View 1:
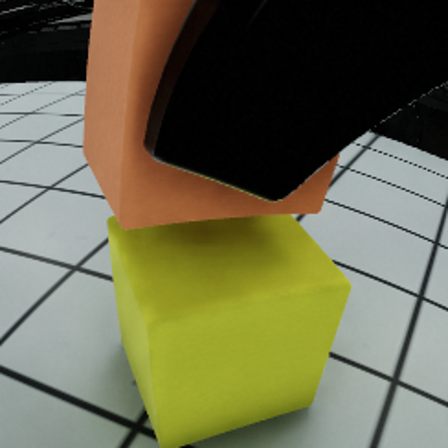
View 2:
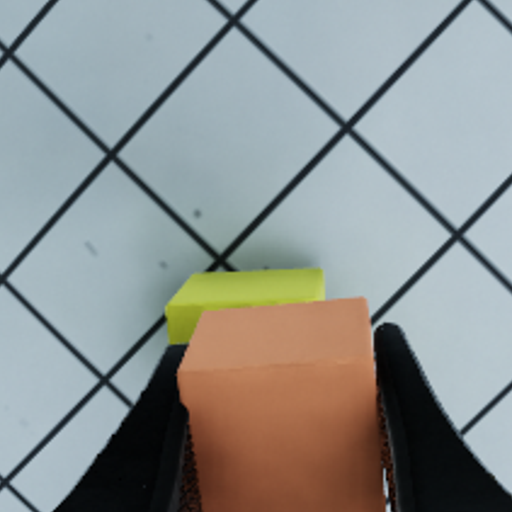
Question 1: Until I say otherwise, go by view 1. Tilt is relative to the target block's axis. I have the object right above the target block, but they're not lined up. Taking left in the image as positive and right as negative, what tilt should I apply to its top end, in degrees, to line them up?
4.4°
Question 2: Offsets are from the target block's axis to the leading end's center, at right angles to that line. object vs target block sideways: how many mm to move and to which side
6 mm, right
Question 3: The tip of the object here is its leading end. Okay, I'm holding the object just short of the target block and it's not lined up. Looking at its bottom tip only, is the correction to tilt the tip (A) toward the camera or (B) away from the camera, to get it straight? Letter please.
B
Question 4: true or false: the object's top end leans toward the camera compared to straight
false
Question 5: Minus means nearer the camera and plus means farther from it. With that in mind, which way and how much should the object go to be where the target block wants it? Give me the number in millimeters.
-10 mm
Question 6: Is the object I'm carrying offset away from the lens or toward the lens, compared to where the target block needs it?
It's offset away from the lens.
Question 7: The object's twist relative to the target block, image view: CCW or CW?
CCW
